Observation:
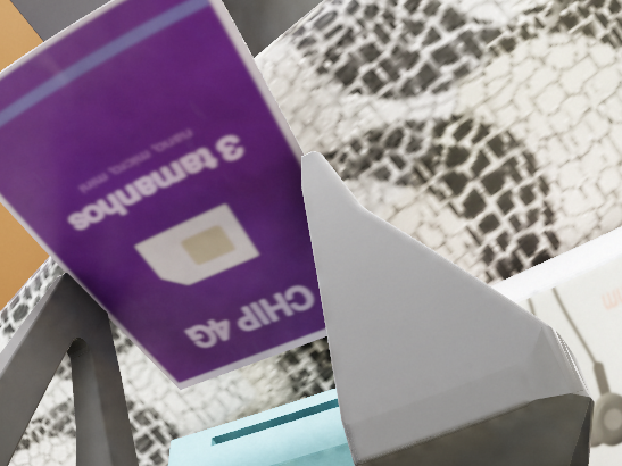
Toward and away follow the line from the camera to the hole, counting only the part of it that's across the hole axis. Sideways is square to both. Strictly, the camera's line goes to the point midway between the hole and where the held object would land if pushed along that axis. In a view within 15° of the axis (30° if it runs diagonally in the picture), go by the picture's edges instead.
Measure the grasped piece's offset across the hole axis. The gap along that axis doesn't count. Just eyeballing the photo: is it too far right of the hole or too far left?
It's too far right.
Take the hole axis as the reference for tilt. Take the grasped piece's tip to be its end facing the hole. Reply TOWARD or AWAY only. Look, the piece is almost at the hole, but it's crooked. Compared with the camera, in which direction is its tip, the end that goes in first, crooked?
AWAY
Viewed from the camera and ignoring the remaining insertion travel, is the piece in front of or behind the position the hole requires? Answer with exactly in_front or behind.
in_front
